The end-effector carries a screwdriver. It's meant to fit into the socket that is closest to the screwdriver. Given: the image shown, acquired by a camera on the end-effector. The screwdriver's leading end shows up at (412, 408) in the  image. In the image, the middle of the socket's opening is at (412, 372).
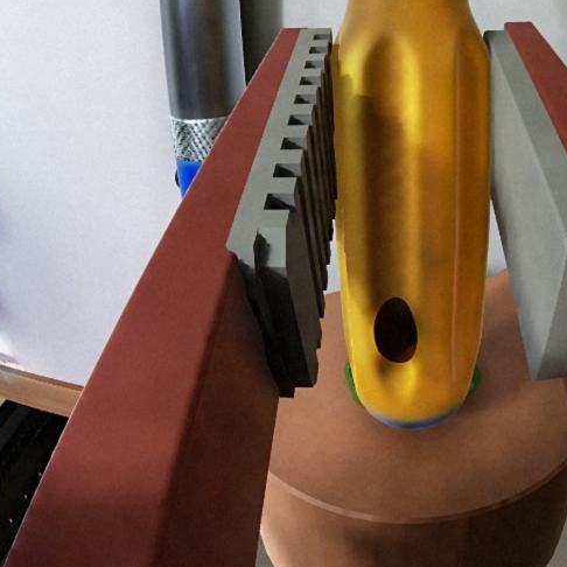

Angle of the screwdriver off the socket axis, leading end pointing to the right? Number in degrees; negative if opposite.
0

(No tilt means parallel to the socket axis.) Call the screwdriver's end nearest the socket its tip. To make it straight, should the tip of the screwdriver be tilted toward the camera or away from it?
The tip should be tilted 7° away from the camera.

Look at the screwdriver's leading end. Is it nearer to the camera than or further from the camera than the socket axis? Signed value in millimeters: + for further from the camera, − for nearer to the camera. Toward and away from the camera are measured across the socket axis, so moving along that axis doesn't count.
-12.2

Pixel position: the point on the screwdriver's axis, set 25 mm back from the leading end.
(412, 264)

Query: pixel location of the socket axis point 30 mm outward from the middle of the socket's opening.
(411, 220)

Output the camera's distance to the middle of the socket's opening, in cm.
10.2 cm

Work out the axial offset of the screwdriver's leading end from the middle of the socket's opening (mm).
2.9

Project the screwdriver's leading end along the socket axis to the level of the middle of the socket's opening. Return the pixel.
(412, 421)
